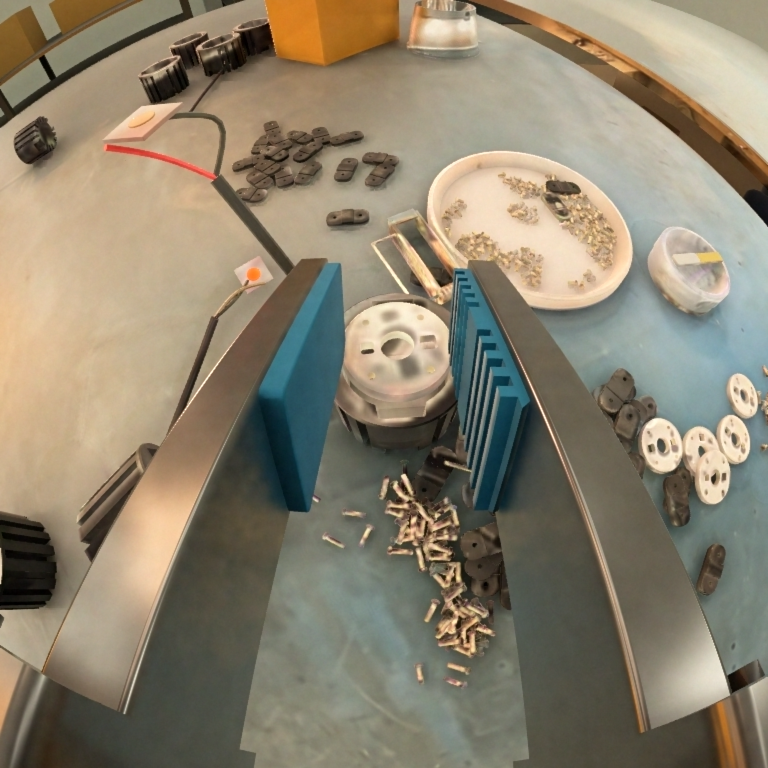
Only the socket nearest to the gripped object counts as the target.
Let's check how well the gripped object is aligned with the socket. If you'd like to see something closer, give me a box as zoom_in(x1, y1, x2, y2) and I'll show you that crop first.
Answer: zoom_in(230, 230, 600, 600)
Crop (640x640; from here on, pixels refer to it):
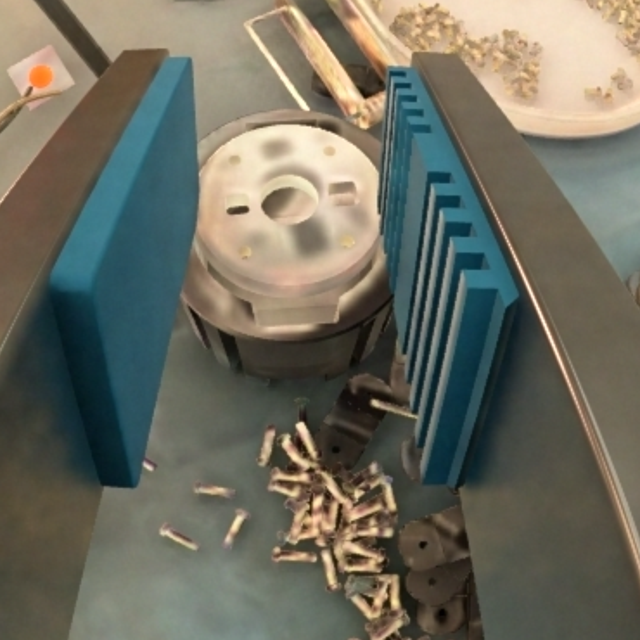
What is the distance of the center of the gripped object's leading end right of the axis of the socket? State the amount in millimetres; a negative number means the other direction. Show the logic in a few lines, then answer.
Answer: Lower end at [288, 210], socket at [288, 215]
Gap along the axis ≈ 35.5 mm
Pushed straight in, it lands at [290, 300]
Its miss has a component of 0.2 px right
Scale that way ≈ 5.39 px/mm
Offset = 0.2 / 5.39 = 0.0 mm
Answer: 0.0
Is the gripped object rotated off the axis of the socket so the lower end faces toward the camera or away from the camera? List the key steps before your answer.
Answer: Lower end at [288, 210]
10 mm back along its center line: [288, 166]
If it were straight, that would be at [288, 172]
The difference has a component of 6.6 px away from the camera
At about 7.13 px/mm, that's 6.6 / 7.13 = 0.9 mm
Its top leans asin(0.9 / 10) = 5° that way, so its lower end points toward the camera
Answer: Toward
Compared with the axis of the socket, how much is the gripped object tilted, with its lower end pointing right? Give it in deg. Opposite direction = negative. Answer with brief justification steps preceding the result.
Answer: Lower end at [288, 210]
10 mm back along its center line: [288, 166]
If it were straight, that would be at [288, 172]
The difference has a component of 0.9 px right
At about 8.31 px/mm, that's 0.9 / 8.31 = 0.1 mm
Its top leans asin(0.1 / 10) = 1° that way, so its lower end points left
Answer: -1
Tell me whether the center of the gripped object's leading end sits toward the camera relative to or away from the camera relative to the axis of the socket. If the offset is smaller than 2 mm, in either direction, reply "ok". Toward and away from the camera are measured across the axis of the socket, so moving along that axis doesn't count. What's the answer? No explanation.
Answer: Toward
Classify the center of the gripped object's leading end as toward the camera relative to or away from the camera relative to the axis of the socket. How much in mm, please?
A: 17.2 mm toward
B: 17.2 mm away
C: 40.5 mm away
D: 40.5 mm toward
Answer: A
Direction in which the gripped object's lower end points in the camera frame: [0.03, 0.47, 0.88]
